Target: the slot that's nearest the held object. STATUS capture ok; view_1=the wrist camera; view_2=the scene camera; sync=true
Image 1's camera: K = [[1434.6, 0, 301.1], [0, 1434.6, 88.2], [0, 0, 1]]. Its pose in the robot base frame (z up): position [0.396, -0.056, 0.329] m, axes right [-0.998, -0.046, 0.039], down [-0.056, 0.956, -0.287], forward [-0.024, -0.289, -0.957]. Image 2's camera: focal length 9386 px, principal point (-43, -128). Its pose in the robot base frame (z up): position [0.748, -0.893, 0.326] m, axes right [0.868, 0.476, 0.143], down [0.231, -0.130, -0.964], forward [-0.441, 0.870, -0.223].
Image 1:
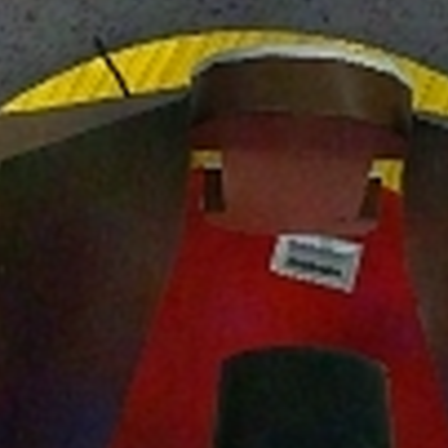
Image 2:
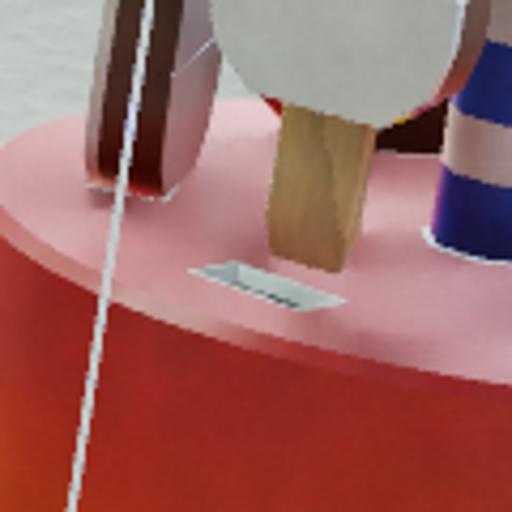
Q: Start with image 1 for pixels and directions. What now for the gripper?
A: Turn the held object 12 degrees clockwise, as seen from its upper end. Move the held object 5 mm right and 4 mm down in the image. Then guide it straight in.
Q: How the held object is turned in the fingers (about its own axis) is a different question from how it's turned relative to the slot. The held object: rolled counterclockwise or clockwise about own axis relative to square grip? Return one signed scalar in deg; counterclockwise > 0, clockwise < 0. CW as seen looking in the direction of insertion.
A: 0
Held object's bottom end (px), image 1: (287, 231)
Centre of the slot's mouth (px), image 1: (316, 257)
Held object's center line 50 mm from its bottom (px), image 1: (295, 155)
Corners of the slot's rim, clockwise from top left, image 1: (286, 232), (354, 250), (346, 283), (277, 265)
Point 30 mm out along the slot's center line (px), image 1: (326, 222)
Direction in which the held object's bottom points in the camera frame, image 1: [-0.03, 0.29, 0.96]
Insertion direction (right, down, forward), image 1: [-0.04, 0.29, 0.96]
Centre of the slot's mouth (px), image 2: (268, 286)
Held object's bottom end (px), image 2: (305, 264)
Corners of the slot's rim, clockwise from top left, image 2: (201, 272), (239, 265), (334, 300), (297, 307)
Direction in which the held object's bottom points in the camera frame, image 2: [-0.15, 0.96, 0.23]
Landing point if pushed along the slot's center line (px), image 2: (299, 305)
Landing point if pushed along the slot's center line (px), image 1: (287, 235)
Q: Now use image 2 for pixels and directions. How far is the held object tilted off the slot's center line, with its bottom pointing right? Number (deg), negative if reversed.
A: 0
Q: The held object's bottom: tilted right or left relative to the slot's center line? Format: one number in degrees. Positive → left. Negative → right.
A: 0
